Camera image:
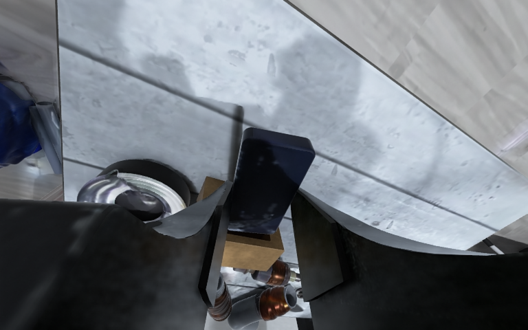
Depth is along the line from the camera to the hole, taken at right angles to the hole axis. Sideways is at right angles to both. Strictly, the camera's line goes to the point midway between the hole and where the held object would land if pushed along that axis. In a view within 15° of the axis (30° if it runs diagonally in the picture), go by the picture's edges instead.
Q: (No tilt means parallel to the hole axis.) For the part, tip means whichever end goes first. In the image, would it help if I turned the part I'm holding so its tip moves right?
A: No

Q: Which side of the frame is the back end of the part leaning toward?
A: Left

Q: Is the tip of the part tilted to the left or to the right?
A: The tip is tilted to the right.

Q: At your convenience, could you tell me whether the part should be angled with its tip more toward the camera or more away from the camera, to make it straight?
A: Toward

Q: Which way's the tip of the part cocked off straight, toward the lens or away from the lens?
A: Away

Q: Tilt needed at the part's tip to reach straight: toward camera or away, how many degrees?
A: Toward, 13°

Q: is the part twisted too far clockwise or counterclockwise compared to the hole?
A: clockwise

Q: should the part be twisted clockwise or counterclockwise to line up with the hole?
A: counterclockwise
